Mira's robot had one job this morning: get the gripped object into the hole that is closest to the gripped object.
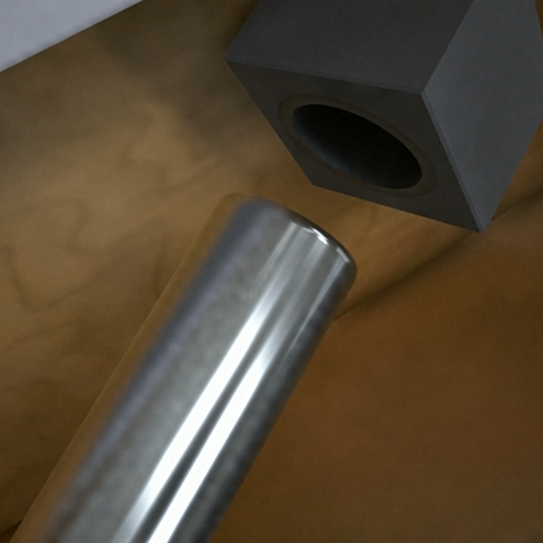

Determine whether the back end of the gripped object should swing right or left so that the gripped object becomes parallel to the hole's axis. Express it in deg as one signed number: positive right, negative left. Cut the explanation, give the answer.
0.5
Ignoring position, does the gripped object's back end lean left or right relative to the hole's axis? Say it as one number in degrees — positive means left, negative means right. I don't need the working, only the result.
0.5
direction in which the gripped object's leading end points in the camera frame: [0.52, -0.83, 0.20]
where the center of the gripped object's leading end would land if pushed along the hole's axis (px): (355, 118)
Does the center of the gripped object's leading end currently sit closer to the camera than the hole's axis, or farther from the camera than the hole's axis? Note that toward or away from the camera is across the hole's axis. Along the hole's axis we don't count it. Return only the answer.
closer
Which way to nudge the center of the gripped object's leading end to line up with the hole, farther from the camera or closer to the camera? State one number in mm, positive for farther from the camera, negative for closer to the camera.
11.5
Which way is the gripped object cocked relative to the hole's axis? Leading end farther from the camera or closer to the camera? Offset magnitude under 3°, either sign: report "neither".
neither
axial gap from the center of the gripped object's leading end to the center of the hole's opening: 23.3 mm
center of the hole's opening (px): (354, 148)
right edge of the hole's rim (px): (418, 183)
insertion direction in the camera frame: [0.51, -0.83, 0.21]
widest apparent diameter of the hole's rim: 145 px
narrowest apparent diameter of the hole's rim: 58 px
